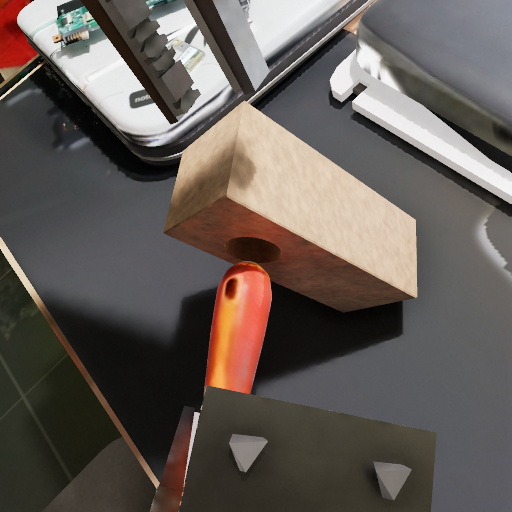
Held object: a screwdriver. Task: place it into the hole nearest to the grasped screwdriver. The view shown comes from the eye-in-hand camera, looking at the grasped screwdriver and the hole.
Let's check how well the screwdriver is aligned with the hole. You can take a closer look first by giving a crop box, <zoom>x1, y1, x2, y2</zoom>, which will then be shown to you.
<zoom>100, 180, 350, 430</zoom>
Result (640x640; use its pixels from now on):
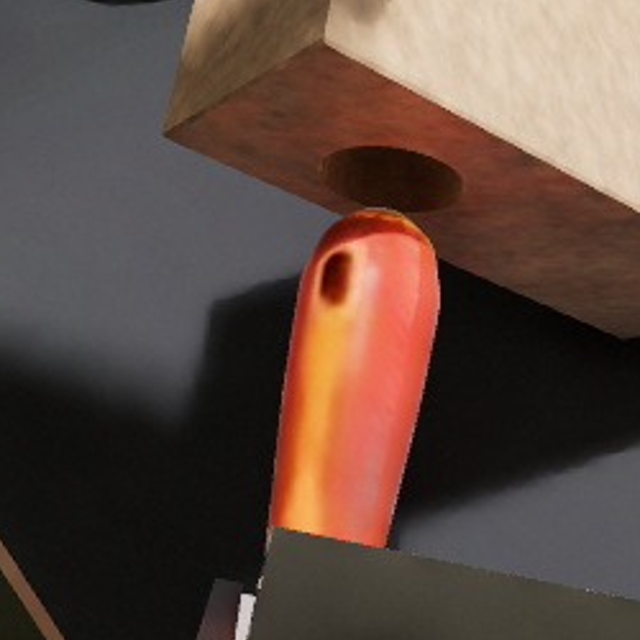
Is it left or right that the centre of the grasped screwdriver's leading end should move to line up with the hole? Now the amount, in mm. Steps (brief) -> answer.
Leading end at (383, 218), hole at (391, 180)
Gap along the axis ≈ 4.4 mm
Pushed straight in, it lands at (387, 192)
Its miss has a component of 2.3 px left
Scale that way ≈ 6.59 px/mm
Offset = 2.3 / 6.59 = 0.3 mm
=> right, 0.3 mm
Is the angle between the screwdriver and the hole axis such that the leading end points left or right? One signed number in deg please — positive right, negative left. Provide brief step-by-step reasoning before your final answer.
Leading end at (383, 218)
30 mm back along its center line: (349, 410)
If it were straight, that would be at (354, 411)
The difference has a component of 5.5 px left
At about 7.09 px/mm, that's 5.5 / 7.09 = 0.8 mm
Its tail end leans asin(0.8 / 30) = 2° that way, so its leading end points right
=> 2
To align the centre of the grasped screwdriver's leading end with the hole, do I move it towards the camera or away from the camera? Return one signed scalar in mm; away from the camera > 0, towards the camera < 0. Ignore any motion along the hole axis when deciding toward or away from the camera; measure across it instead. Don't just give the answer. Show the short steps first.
Leading end at (383, 218), hole at (391, 180)
Gap along the axis ≈ 4.4 mm
Pushed straight in, it lands at (387, 192)
Its miss has a component of 11.8 px away from the camera
Scale that way ≈ 2.77 px/mm
Offset = 11.8 / 2.77 = 4.3 mm
=> -4.3
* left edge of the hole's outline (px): (317, 169)
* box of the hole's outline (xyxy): [317, 145, 465, 212]
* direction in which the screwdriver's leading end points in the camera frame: [0.16, -0.90, 0.41]
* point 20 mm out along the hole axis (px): (372, 306)
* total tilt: 2°
